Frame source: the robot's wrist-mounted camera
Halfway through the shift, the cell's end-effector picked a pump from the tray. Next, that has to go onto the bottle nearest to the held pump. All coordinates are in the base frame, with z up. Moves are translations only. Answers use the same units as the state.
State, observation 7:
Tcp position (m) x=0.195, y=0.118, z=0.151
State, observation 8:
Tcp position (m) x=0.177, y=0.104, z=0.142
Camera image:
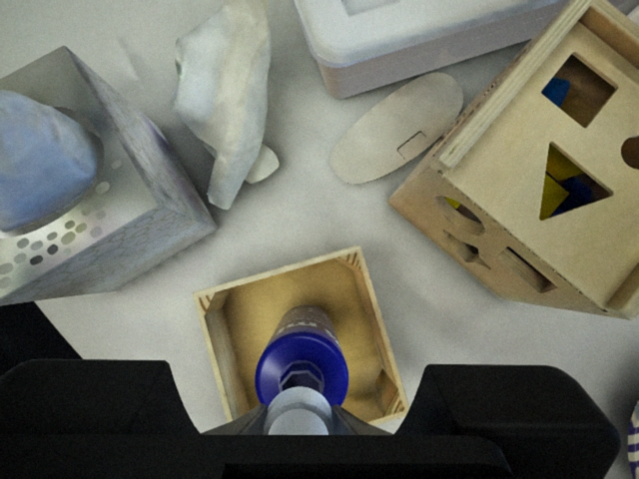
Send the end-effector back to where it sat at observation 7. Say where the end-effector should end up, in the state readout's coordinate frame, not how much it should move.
x=0.195, y=0.118, z=0.151

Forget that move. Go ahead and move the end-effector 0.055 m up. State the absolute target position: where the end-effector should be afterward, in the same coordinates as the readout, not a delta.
x=0.177, y=0.104, z=0.197
